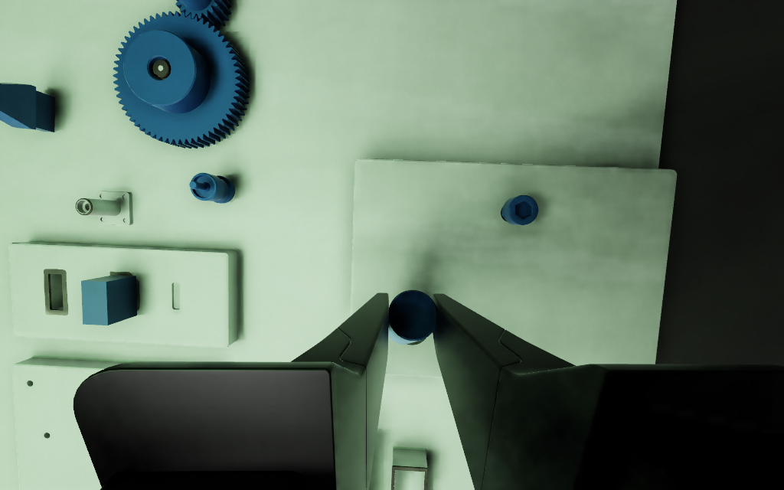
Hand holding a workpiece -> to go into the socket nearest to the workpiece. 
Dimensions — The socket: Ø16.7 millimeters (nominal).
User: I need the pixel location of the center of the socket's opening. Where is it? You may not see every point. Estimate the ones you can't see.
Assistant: (412, 328)
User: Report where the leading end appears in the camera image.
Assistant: (403, 326)
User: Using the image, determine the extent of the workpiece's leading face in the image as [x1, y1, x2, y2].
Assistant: [386, 309, 420, 344]
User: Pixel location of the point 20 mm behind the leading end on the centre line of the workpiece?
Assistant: (406, 322)
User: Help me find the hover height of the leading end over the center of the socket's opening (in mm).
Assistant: 5
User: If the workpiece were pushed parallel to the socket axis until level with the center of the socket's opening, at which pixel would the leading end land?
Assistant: (403, 323)
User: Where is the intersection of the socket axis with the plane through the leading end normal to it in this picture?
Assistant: (412, 332)
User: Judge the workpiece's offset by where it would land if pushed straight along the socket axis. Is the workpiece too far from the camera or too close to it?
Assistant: Too close to the camera, by 3 mm.
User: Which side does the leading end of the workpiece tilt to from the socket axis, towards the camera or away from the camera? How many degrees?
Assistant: 24° away
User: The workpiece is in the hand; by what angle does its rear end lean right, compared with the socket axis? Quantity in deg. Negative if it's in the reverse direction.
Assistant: 5
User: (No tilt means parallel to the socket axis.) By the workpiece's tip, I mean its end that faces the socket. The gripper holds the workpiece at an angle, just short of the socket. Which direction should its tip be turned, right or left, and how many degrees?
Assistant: Right, 5 degrees
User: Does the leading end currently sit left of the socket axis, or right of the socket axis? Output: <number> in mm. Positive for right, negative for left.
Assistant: -4
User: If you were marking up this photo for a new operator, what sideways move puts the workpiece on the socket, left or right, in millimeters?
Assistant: Right, 4 mm
